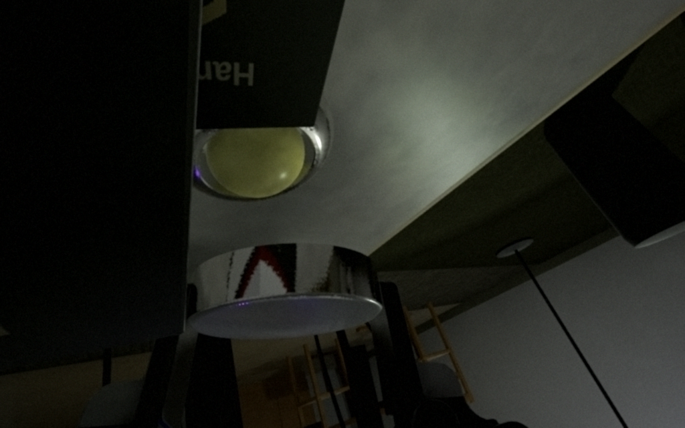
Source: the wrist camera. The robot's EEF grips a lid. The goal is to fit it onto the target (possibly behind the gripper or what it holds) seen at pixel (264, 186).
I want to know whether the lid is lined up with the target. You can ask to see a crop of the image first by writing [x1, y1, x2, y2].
[160, 90, 480, 410]
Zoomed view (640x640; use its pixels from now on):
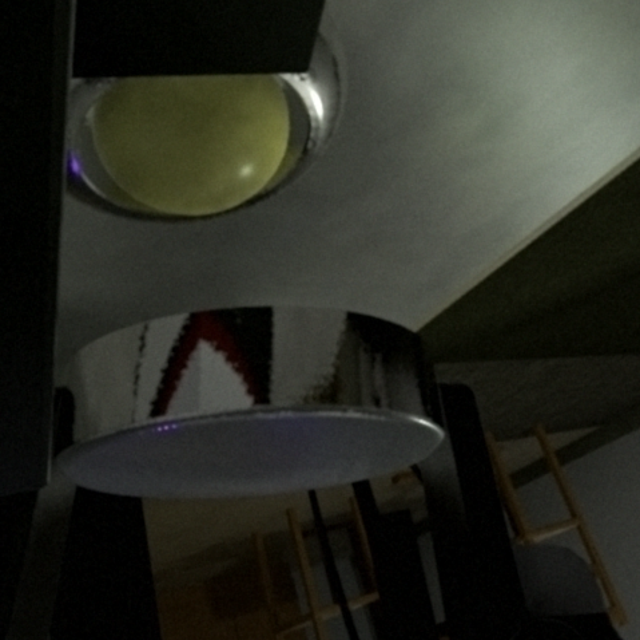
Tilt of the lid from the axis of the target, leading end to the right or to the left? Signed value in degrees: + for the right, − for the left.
11.4
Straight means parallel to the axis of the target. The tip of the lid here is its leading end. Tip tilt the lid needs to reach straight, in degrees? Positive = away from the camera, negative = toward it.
+2.3°
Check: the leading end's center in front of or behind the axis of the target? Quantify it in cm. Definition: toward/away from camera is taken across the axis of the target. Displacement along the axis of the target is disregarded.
In front, 0.04 cm
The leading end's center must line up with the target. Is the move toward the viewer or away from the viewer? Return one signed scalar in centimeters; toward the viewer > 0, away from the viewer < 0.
-0.04
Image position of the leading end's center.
[256, 378]
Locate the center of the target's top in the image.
[209, 191]
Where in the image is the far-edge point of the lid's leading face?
[268, 423]
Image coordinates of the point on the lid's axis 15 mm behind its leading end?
[258, 465]
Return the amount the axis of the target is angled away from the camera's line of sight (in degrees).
53.2 deg
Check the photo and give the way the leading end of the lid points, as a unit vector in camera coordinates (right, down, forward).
[-0.10, -0.87, 0.47]
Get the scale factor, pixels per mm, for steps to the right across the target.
4.9
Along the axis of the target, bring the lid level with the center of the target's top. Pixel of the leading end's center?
[211, 190]
